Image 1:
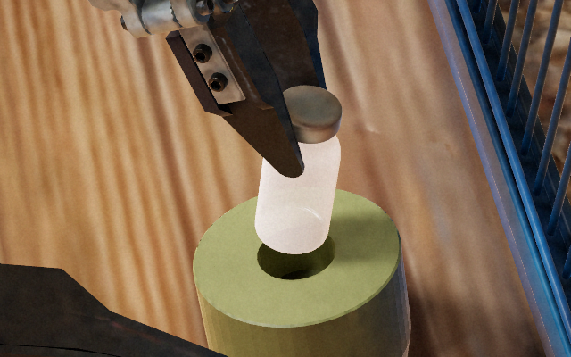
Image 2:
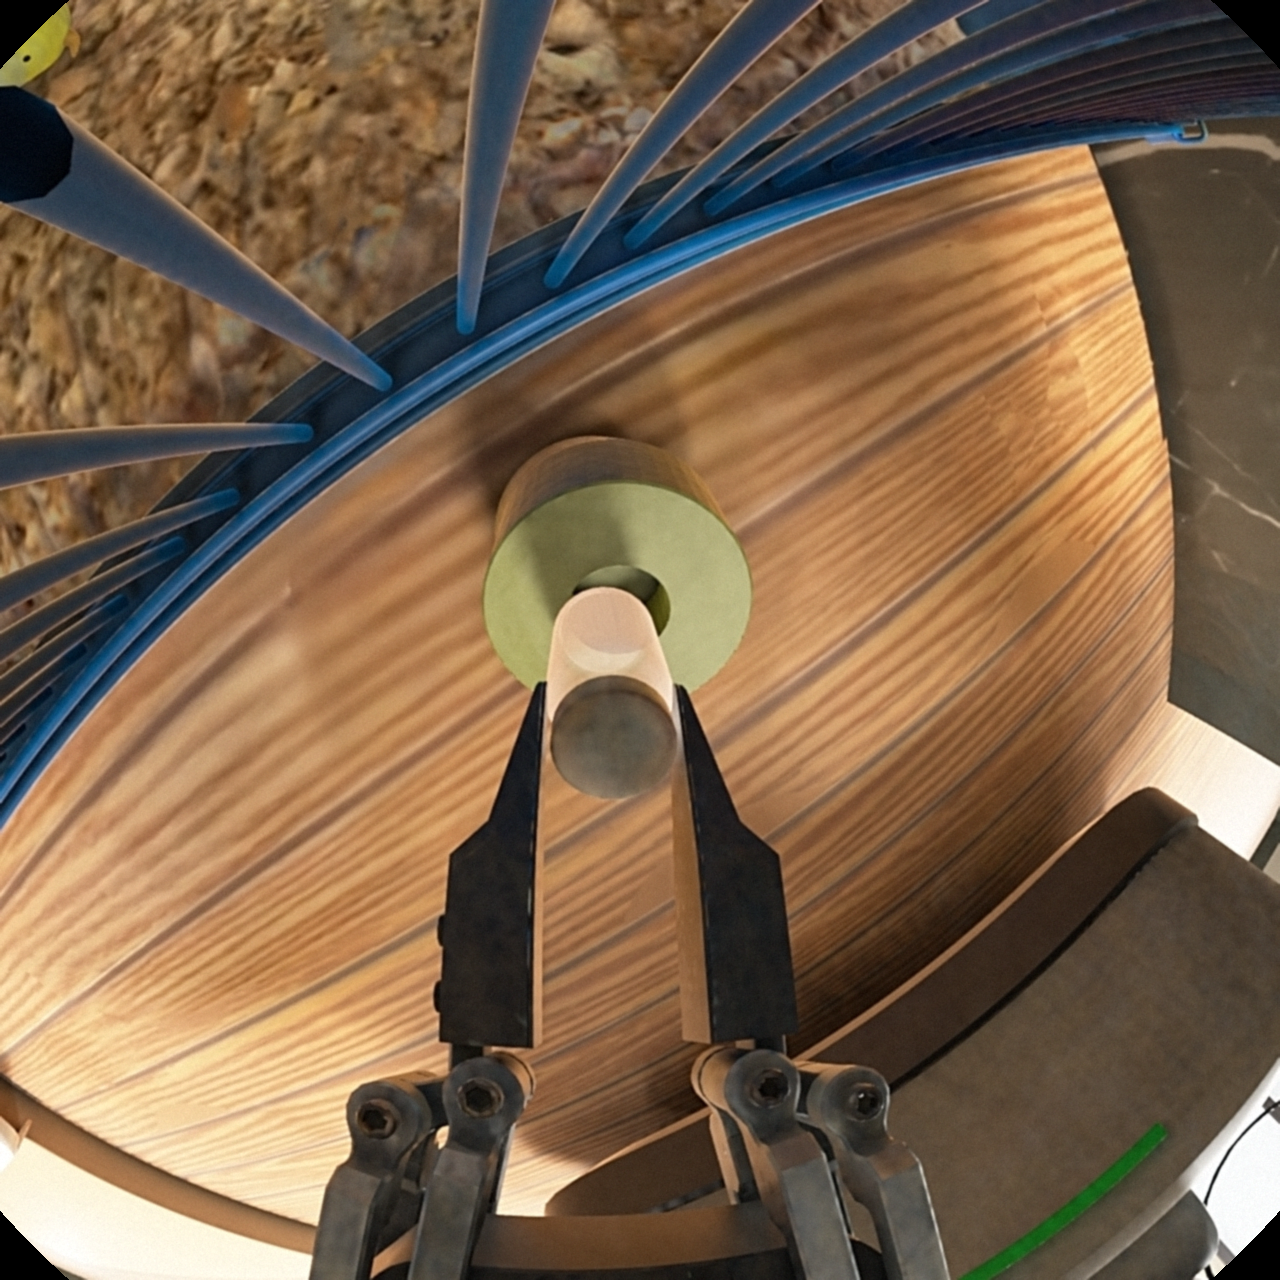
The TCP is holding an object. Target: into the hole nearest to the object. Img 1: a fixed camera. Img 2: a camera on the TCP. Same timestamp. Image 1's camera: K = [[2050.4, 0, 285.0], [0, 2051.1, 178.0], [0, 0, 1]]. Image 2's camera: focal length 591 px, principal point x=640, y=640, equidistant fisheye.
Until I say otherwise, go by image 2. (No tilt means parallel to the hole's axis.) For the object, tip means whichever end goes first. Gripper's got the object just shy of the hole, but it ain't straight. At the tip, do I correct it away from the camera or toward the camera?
Toward

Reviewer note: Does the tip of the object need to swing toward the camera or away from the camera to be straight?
The tip needs to swing 14° toward the camera.

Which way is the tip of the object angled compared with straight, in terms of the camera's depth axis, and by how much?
Away from the camera, 14°

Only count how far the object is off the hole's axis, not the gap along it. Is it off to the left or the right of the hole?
left

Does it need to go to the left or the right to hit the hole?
right

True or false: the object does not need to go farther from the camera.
True

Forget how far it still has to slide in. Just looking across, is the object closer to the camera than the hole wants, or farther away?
farther away
